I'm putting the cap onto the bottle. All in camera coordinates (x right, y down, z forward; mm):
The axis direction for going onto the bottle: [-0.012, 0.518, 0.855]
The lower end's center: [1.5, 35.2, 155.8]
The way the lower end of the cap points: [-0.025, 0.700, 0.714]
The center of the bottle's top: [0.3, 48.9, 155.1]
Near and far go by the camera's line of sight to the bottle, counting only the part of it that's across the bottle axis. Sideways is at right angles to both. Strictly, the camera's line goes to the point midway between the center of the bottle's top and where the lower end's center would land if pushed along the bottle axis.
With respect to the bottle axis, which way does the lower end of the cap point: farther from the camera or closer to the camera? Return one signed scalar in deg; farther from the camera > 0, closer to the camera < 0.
-13

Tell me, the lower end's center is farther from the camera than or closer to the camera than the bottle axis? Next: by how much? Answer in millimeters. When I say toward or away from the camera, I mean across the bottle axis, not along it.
Farther, 12.1 mm

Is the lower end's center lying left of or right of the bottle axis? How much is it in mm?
Right, 0.3 mm
